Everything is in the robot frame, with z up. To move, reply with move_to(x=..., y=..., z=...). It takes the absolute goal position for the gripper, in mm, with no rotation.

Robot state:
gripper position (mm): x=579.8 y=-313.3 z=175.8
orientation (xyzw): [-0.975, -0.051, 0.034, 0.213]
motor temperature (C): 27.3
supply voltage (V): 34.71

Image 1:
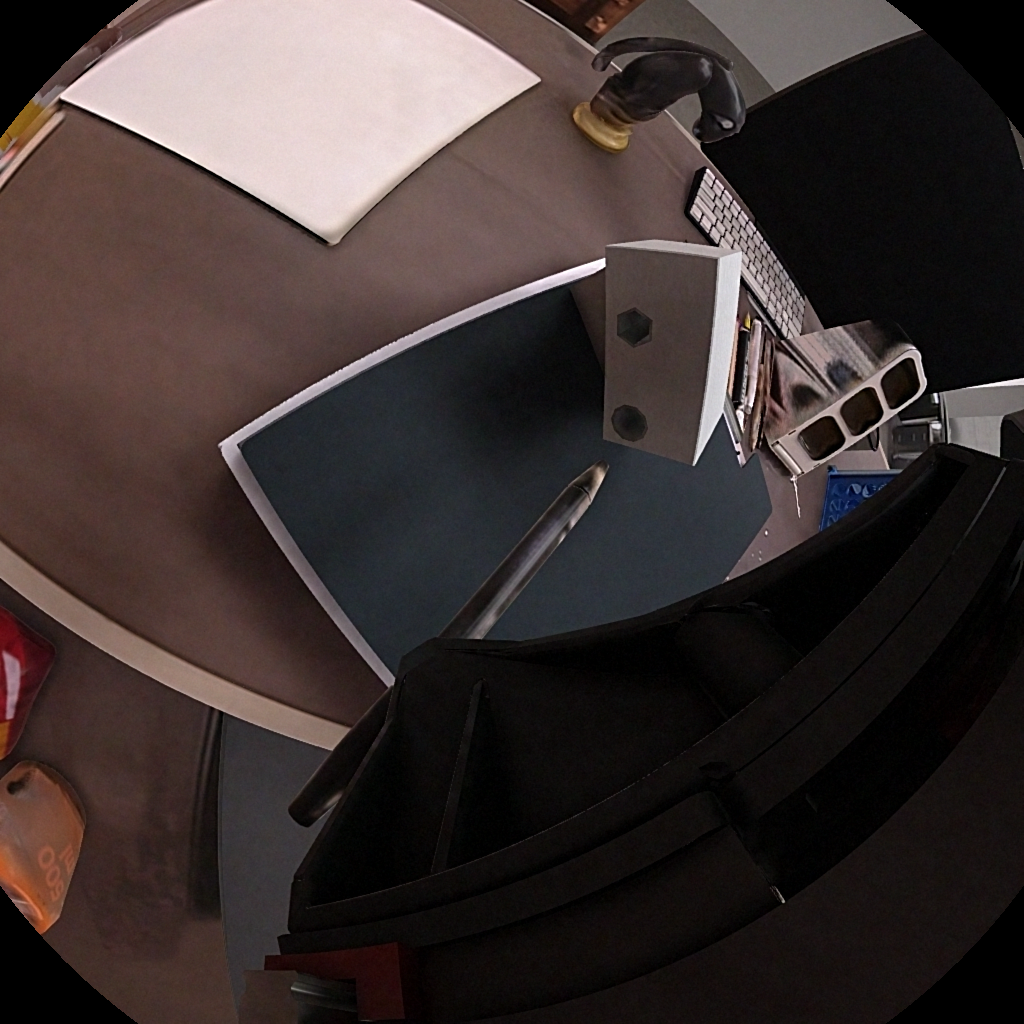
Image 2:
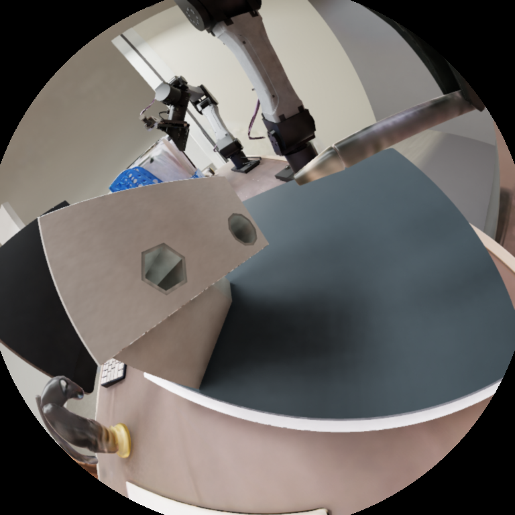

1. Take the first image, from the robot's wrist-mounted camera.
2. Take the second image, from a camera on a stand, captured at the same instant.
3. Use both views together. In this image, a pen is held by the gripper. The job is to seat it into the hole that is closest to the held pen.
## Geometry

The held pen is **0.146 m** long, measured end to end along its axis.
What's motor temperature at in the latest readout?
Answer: 27.3 C

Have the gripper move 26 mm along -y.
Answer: move_to(x=579.8, y=-339.3, z=175.8)
